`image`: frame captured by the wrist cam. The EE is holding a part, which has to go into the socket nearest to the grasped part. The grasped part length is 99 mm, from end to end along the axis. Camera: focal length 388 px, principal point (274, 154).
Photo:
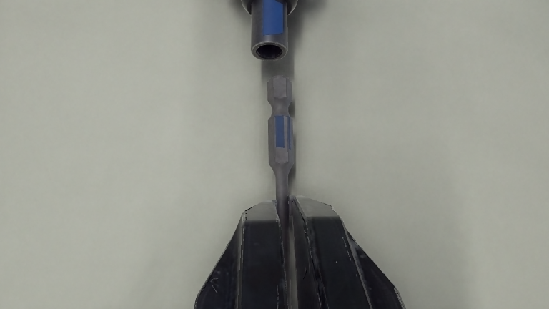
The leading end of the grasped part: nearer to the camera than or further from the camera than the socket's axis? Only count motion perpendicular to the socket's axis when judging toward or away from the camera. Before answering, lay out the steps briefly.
Leading end at (279, 78), socket at (269, 52)
Gap along the axis ≈ 4.6 mm
Pushed straight in, it lands at (279, 64)
Its miss has a component of 12.6 px further from the camera
Scale that way ≈ 1.8 px/mm
Offset = 12.6 / 1.8 = 7.0 mm
Answer: further
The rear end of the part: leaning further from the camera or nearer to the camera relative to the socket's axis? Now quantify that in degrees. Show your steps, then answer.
Leading end at (279, 78)
30 mm back along its center line: (281, 180)
If it were straight, that would be at (279, 178)
The difference has a component of 1.9 px further from the camera
At about 0.81 px/mm, that's 1.9 / 0.81 = 2.3 mm
Its rear end leans asin(2.3 / 30) = 4° that way, so its leading end points nearer to the camera
Answer: 4° further
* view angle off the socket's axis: 59°
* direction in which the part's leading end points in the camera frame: [-0.02, -0.98, 0.21]
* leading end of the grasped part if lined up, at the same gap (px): (269, 66)
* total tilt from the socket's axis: 5°
